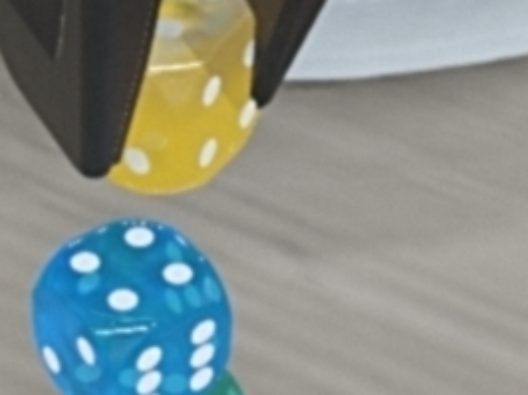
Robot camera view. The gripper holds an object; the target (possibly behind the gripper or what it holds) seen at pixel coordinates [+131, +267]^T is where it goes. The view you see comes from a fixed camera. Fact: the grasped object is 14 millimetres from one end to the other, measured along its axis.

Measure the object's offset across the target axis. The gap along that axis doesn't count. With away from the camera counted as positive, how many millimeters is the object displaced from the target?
-1.9 mm
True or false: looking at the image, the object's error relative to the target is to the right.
True
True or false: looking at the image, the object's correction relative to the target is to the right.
False
